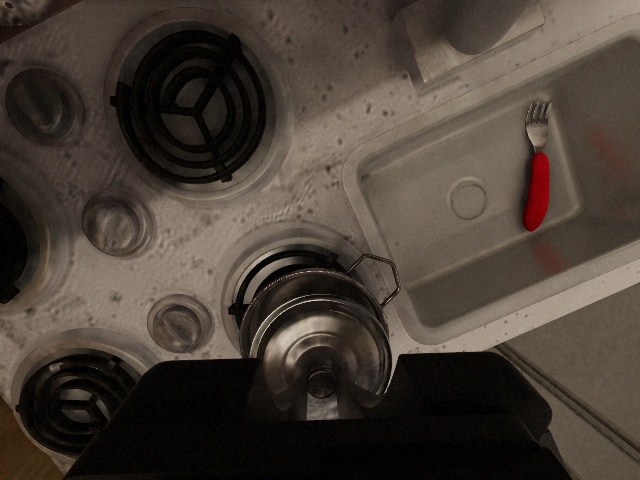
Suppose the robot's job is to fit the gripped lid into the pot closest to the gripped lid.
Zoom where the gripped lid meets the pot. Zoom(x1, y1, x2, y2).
zoom(230, 200, 490, 460)
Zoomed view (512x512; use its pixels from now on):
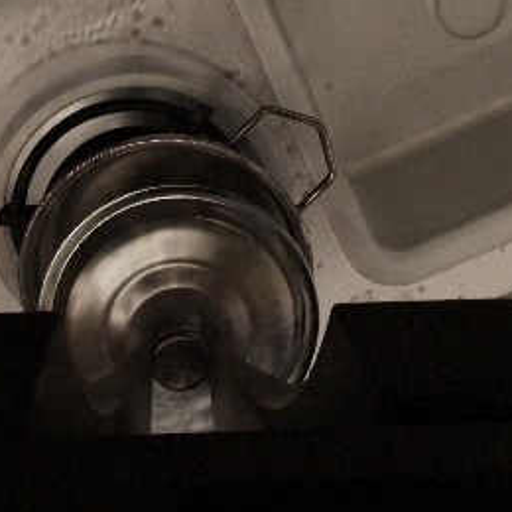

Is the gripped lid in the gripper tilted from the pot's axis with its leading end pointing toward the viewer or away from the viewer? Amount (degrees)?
Away, 5.5°

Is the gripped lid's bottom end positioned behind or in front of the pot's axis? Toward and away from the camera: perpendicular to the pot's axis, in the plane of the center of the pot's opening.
Behind

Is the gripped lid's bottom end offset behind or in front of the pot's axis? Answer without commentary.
Behind

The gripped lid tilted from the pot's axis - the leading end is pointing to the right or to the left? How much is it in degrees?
Right, 0.2°
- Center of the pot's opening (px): (166, 280)
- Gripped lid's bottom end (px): (179, 320)
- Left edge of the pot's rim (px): (23, 284)
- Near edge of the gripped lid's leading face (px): (176, 182)
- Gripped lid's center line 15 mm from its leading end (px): (180, 349)
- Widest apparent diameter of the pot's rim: 284 px
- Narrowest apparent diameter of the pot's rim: 257 px
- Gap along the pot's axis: 7.4 mm
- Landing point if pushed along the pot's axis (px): (178, 305)
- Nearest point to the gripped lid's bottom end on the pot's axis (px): (166, 293)
